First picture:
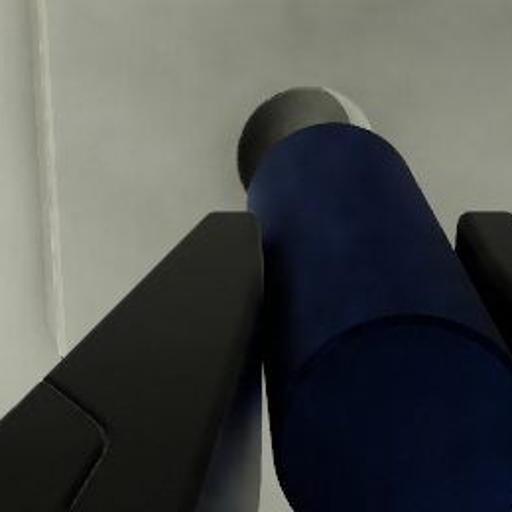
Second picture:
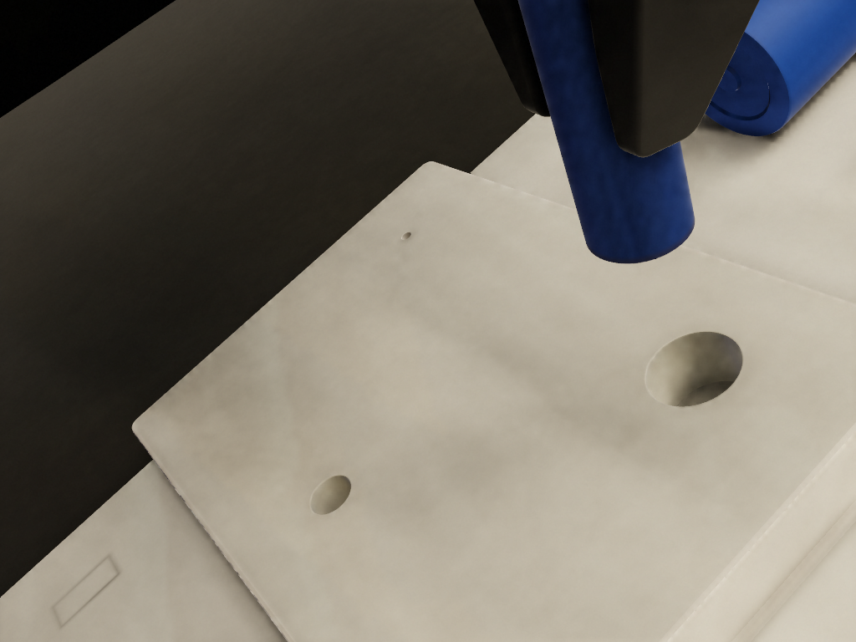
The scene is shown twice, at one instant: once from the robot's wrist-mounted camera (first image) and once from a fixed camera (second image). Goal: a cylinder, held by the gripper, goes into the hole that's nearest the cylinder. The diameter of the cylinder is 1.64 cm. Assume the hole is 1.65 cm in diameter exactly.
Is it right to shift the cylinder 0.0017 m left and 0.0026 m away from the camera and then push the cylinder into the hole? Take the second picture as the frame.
No. Tilt the cylinder's tail end 9° left, pivoting on its leading end. Then make that move, and slide it straight in.
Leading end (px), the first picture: [331, 204]
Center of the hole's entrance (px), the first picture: [307, 156]
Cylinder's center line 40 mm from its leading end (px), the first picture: [387, 381]
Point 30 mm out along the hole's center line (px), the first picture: [356, 195]
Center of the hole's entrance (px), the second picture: [692, 367]
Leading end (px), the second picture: [639, 230]
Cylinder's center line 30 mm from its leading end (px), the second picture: [598, 53]
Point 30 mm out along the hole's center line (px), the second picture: [632, 241]
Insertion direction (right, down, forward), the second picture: [0.46, 0.68, 0.57]
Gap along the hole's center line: 0.0332 m
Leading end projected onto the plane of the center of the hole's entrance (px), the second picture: [706, 373]
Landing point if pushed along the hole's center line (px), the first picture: [282, 159]

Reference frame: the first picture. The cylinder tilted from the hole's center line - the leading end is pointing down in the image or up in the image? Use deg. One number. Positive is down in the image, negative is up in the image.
-8

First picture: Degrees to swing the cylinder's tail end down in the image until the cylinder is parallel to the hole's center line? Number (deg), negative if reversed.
-8
